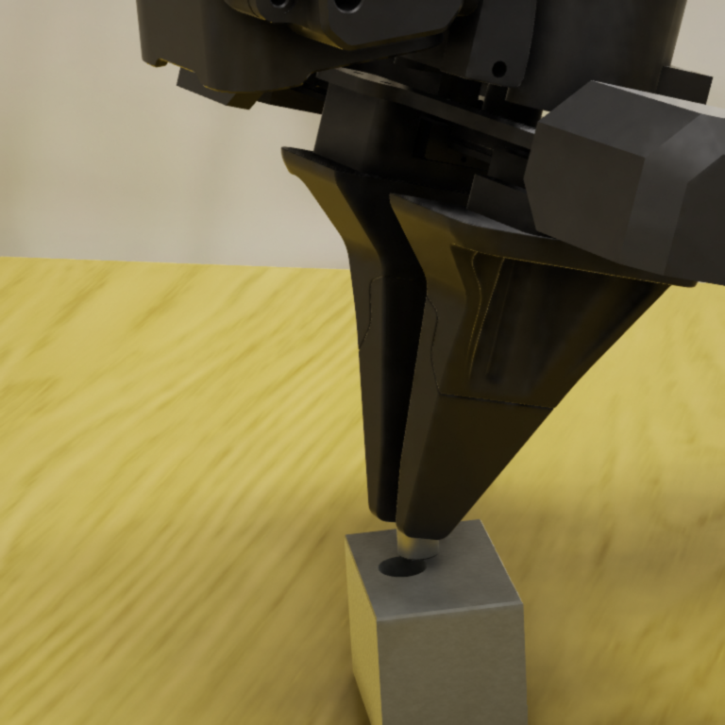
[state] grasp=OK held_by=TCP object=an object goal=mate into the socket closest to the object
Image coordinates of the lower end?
(418, 552)

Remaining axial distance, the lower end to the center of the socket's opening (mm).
1 mm

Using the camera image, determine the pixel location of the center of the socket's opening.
(402, 566)

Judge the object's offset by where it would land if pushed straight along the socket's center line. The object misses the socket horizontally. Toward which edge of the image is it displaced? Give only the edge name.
right

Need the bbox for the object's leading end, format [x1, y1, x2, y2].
[398, 544, 439, 561]

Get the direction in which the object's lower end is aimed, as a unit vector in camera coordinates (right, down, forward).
[0.05, 0.95, 0.32]

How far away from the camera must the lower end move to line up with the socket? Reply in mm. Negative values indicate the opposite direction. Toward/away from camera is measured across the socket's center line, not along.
-4

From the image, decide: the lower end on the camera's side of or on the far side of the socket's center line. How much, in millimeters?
Far side, 4 mm

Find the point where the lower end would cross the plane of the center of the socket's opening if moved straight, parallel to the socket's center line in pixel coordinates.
(418, 557)
